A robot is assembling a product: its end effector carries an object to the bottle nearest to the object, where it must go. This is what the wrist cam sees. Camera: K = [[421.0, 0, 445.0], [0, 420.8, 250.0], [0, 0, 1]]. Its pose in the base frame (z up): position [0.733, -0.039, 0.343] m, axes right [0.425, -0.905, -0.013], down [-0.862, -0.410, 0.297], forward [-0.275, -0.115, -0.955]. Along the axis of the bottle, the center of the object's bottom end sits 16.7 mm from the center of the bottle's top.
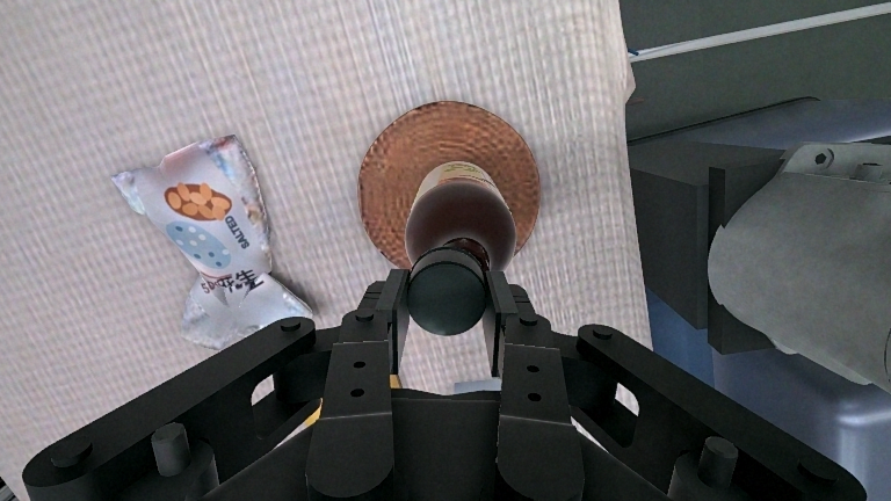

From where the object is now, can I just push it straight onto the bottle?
Not yet. Move the object 7 mm right and 3 mm to the far side. Then push it straight on.

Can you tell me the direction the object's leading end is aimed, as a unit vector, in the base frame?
[0.01, 0.00, -1.00]

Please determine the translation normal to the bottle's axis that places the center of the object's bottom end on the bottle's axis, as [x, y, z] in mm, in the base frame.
[0.7, -7.0, 0.0]

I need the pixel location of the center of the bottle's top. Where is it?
(462, 273)

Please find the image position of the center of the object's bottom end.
(447, 282)

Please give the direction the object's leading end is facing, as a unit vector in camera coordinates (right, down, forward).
[0.02, -0.31, 0.95]

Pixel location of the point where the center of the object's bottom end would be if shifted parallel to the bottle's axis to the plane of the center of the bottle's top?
(447, 267)

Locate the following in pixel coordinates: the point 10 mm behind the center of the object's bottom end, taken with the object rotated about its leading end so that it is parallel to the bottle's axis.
(446, 292)
